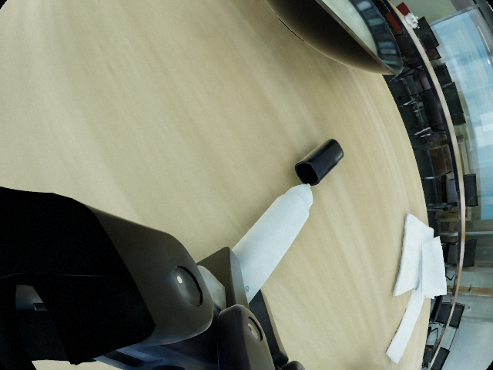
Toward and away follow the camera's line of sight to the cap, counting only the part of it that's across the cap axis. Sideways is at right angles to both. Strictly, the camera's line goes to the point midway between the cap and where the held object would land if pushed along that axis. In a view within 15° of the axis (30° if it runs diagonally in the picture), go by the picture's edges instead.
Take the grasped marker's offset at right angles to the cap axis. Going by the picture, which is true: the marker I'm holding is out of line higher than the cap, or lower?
lower

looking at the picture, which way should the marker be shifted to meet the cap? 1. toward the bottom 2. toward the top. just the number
2

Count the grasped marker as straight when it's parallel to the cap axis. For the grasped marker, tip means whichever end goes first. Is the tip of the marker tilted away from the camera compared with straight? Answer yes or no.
yes
